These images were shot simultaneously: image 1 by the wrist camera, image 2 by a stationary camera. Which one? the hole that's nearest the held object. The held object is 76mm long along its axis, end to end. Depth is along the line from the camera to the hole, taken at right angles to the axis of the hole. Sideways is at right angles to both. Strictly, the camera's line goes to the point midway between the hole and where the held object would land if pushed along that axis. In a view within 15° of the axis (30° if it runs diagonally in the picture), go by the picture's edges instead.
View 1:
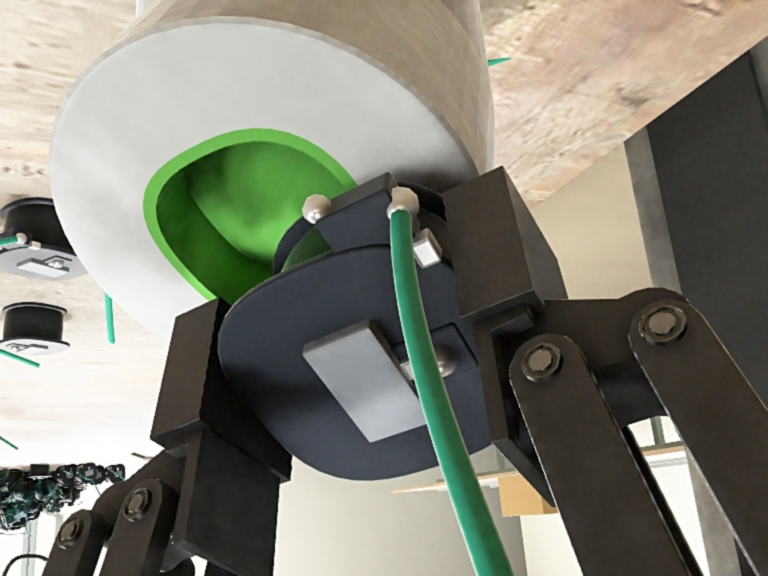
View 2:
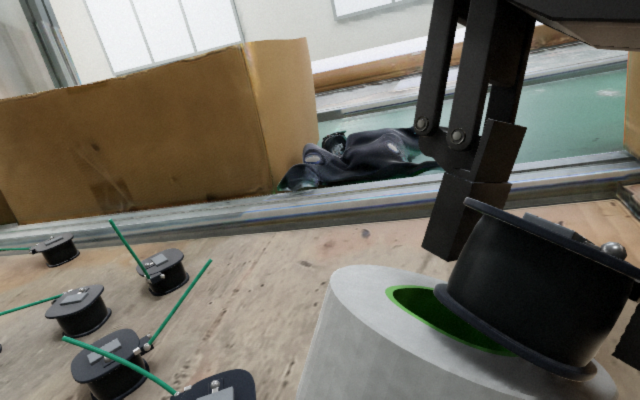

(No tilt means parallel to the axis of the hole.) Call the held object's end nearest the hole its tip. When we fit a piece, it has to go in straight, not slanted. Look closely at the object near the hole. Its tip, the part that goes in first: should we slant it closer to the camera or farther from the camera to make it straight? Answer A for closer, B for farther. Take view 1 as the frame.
A
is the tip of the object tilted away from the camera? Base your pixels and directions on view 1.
yes
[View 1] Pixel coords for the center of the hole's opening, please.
(267, 239)
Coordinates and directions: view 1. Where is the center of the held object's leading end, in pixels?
(386, 282)
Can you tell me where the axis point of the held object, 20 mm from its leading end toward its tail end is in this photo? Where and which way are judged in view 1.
(372, 370)
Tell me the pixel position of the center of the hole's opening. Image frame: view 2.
(459, 315)
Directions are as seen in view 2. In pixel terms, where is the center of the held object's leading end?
(507, 329)
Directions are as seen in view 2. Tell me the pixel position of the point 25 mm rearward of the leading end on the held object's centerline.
(565, 221)
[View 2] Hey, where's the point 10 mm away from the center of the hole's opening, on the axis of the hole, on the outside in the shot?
(471, 279)
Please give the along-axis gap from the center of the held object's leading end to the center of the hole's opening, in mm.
5.8
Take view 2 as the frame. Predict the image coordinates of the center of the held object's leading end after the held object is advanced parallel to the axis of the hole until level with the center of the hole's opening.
(499, 354)
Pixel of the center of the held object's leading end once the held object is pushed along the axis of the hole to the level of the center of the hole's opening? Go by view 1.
(391, 257)
